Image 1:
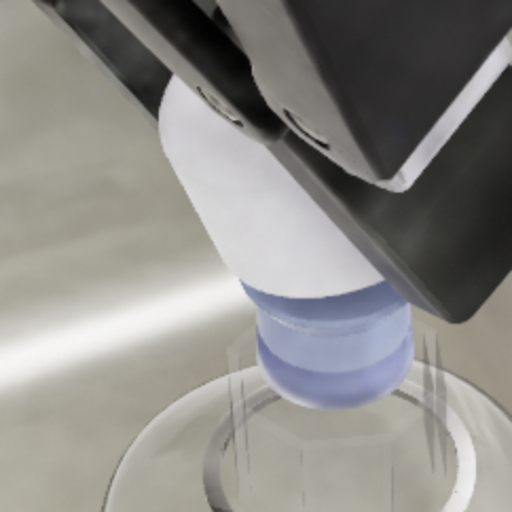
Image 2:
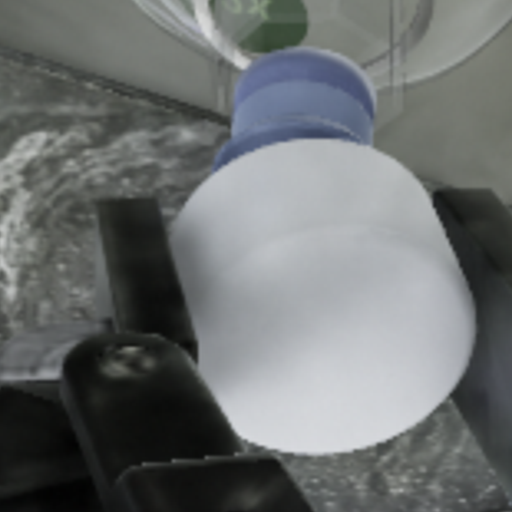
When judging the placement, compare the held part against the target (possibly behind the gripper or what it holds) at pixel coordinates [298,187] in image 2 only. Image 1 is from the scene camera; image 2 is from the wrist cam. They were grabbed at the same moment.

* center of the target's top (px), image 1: (331, 256)
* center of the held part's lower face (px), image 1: (353, 189)
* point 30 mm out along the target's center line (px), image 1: (323, 38)
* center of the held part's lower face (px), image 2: (301, 252)
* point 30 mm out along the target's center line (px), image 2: (282, 403)
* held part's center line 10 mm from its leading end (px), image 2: (318, 306)
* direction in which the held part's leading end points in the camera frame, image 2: [-0.04, -0.50, 0.87]
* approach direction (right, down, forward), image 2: [0.18, -0.70, 0.70]
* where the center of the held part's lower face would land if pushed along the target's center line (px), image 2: (304, 212)
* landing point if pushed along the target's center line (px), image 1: (354, 232)
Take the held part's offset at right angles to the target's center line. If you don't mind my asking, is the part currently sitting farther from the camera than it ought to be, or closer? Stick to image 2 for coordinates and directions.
farther
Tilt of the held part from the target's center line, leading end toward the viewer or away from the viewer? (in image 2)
away
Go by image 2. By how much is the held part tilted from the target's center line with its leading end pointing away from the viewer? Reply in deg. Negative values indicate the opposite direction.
+15
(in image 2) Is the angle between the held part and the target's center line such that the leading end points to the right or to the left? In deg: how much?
13° left
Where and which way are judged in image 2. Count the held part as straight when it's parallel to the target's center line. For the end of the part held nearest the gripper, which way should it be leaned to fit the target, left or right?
left
